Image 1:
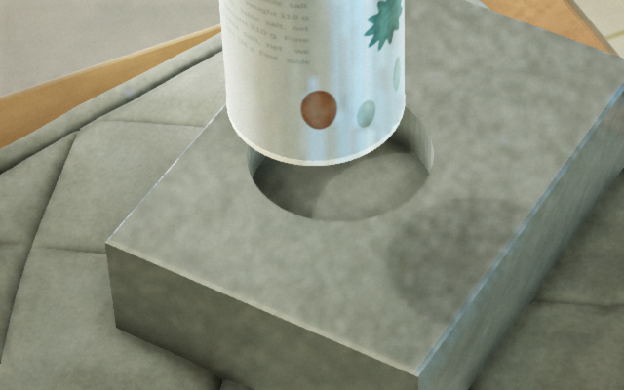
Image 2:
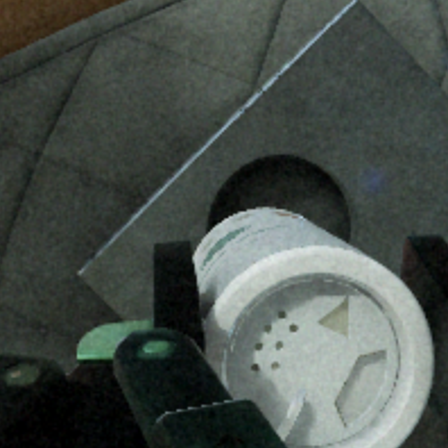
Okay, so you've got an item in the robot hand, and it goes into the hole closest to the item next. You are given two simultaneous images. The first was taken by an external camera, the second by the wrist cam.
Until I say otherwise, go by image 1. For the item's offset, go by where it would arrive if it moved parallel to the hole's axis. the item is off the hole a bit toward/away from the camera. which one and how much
toward, 12.9 mm
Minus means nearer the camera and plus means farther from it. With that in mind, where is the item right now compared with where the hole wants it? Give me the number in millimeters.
-12.9 mm
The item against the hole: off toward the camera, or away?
toward the camera
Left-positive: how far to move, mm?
-5.3 mm
